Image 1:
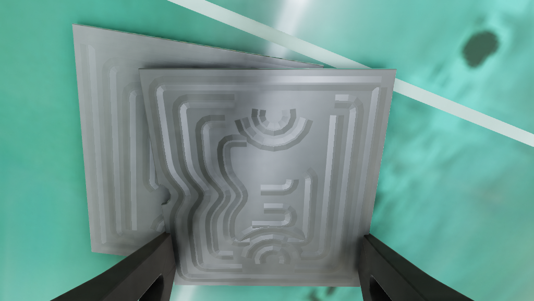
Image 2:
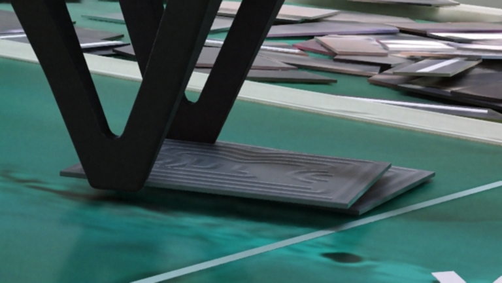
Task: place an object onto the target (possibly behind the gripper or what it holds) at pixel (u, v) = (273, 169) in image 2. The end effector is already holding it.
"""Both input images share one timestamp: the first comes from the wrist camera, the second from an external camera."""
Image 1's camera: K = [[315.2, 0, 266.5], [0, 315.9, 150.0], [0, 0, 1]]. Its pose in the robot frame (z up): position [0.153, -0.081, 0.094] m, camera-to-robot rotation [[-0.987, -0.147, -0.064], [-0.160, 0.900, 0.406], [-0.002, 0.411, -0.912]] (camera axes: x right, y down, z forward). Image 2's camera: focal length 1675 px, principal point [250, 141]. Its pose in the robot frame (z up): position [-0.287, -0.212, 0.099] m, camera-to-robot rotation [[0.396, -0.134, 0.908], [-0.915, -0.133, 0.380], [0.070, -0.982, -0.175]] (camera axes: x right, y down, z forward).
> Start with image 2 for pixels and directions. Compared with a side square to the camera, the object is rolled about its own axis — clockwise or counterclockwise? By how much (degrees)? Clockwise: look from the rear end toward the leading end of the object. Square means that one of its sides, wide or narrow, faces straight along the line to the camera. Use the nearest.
Clockwise, 14°
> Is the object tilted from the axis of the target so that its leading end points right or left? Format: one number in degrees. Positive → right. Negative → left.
0
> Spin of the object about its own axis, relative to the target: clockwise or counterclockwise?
Counterclockwise
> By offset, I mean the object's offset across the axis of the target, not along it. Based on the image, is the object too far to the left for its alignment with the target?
Yes
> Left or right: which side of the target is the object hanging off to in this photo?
left
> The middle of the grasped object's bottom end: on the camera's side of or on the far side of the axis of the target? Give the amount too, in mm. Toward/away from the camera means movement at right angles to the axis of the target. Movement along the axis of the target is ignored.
Camera's side, 22.5 mm
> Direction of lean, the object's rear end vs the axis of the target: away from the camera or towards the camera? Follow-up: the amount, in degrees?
Away, 1°
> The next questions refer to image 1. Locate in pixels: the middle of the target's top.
[191, 171]
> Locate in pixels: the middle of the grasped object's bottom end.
[267, 192]
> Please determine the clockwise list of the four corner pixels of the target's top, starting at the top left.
[69, 21], [325, 64], [276, 276], [90, 253]
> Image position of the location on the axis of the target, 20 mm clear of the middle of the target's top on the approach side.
[175, 207]
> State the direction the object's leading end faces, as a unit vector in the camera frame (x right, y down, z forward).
[0.01, -0.42, 0.91]
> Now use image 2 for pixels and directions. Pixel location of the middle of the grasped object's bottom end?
[233, 172]
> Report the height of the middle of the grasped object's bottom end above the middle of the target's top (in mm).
2.7 mm
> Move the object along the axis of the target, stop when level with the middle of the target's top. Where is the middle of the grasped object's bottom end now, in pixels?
[233, 182]
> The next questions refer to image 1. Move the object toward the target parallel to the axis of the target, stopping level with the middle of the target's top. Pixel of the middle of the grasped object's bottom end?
[267, 188]
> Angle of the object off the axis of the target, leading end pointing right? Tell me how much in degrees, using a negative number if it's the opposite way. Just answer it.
1
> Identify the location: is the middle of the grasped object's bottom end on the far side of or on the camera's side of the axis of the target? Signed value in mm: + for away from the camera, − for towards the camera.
0.2
